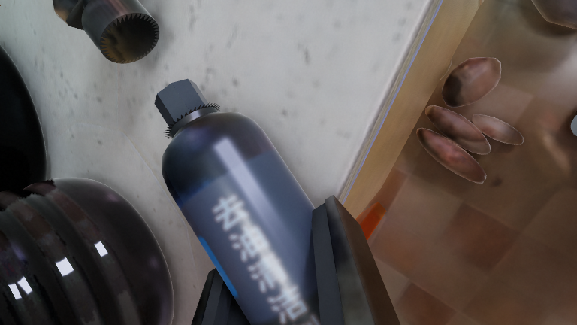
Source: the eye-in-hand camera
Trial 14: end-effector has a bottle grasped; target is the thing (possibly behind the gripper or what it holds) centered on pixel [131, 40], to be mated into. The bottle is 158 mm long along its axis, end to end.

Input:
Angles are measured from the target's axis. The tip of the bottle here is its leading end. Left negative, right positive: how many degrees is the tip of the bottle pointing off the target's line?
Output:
6°

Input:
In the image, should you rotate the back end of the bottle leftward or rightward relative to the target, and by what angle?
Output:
Rightward, 6°

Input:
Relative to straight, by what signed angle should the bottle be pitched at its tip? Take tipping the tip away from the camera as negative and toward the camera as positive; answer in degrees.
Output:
-6°
